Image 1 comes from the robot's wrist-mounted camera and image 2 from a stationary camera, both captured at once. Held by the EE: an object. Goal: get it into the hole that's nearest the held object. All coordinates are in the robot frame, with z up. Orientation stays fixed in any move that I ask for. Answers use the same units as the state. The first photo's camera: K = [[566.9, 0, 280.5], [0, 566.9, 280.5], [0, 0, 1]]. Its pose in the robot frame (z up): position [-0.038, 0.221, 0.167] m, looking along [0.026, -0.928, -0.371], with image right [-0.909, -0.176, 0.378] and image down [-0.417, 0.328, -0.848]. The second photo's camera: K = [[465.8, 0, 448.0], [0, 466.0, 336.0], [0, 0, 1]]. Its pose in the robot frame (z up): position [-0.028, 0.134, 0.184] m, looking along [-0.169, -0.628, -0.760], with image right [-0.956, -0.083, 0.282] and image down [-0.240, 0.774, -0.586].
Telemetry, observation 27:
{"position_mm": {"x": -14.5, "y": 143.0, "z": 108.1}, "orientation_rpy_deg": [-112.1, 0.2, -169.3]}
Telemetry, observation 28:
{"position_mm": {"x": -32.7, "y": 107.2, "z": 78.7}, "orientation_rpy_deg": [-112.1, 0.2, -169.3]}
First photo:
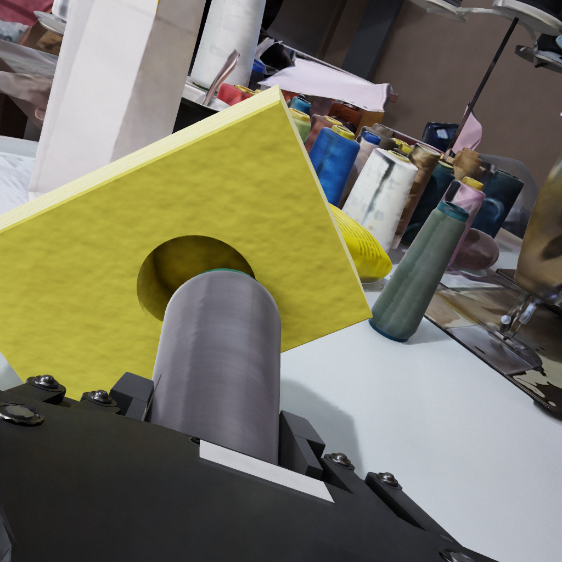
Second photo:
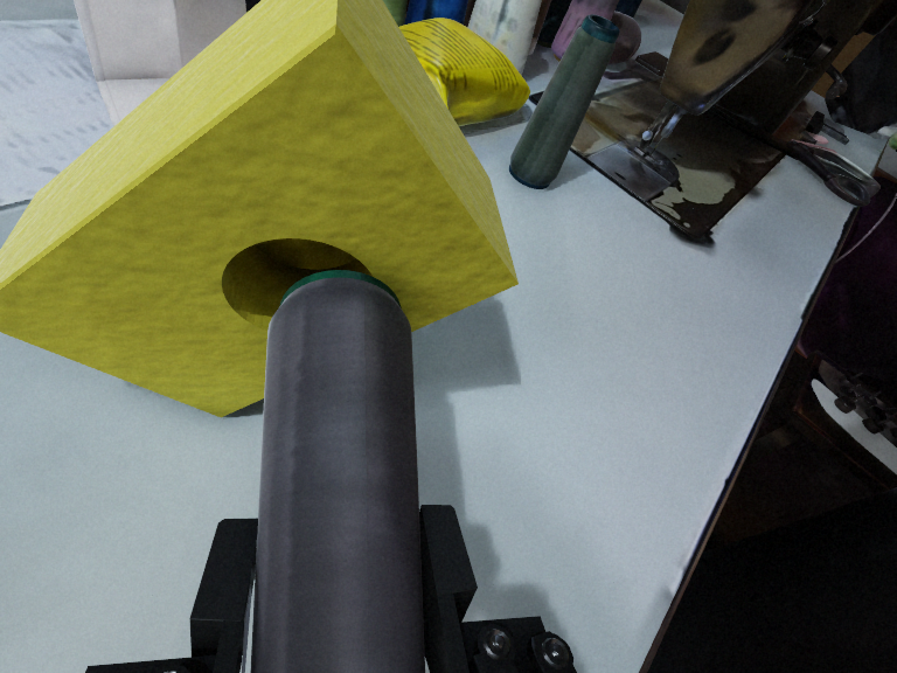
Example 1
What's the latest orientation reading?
[-112.1, 0.2, -169.3]

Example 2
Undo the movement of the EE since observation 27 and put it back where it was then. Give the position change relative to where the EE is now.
{"x": 18.2, "y": 35.8, "z": 29.4}

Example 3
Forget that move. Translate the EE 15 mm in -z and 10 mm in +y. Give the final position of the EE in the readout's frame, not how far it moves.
{"x": -32.7, "y": 117.2, "z": 63.7}

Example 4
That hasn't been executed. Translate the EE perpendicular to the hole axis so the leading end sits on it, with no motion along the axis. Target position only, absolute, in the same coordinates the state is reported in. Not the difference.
{"x": -21.7, "y": 109.5, "z": 82.1}
